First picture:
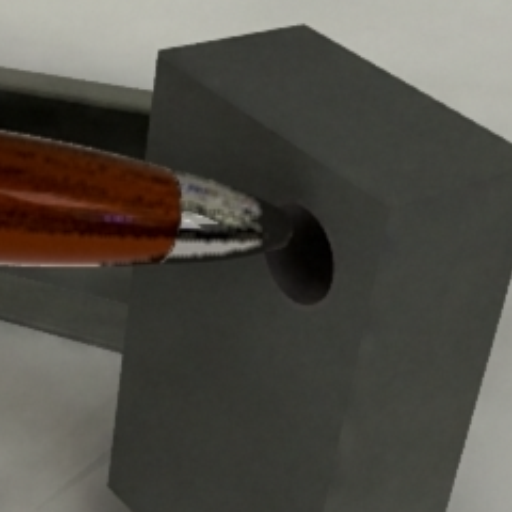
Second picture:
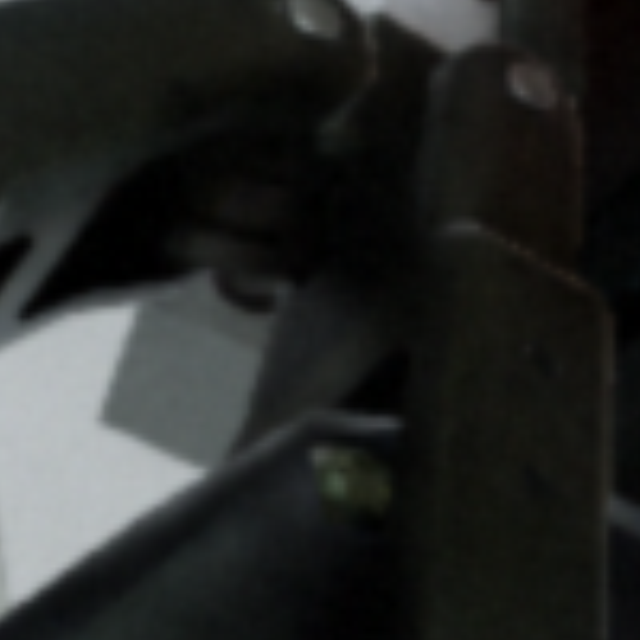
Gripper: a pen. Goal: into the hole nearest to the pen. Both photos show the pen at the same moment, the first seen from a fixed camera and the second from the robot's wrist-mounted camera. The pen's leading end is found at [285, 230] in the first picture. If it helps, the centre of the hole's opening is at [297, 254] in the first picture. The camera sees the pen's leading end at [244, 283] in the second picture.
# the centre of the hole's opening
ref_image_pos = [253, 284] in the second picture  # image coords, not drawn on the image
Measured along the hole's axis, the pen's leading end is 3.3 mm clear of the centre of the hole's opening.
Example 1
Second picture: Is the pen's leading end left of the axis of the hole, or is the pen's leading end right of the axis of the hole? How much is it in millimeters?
left, 1.1 mm

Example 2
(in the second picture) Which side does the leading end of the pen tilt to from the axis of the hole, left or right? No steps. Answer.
left

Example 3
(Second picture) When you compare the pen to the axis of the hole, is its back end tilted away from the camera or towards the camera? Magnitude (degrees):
towards, 14 deg

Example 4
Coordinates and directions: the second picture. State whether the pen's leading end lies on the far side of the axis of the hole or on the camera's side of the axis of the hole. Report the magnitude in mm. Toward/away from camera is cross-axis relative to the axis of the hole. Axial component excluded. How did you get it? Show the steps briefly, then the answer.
The second picture: leading end at [244, 283], hole at [253, 284]
The first picture: leading end at [285, 230], hole at [297, 254]
Let g be the gap along the axis, d the offset away from the second picture's camera, and s the offset to the right in the second picture
s ≈ -1.1 mm
In the second picture it looks -0.2 mm out along the axis: 0.77 g + 0.64 d = -0.2
In the first picture it looks -2.9 mm across the axis (down is positive): 0.82 d - 0.57 s = -2.9
Solving: g = 3.3 mm, d = -4.3 mm
=> camera's side, 4.3 mm
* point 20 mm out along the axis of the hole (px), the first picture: [153, 300]
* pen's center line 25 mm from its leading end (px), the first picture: [70, 206]
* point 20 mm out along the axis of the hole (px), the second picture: [297, 175]
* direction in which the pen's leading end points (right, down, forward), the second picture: [-0.57, 0.48, 0.67]
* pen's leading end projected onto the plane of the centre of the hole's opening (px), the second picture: [238, 300]
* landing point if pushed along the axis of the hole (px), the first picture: [308, 223]

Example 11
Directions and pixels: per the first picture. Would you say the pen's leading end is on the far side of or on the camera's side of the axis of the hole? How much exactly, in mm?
camera's side, 3.4 mm

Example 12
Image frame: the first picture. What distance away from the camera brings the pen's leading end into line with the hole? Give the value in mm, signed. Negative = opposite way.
3.4

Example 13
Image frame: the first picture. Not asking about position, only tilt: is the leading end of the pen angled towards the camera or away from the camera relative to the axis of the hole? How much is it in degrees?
towards, 6 deg

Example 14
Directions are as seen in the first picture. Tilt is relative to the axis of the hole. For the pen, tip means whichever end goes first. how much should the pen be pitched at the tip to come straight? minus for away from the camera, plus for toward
-6°
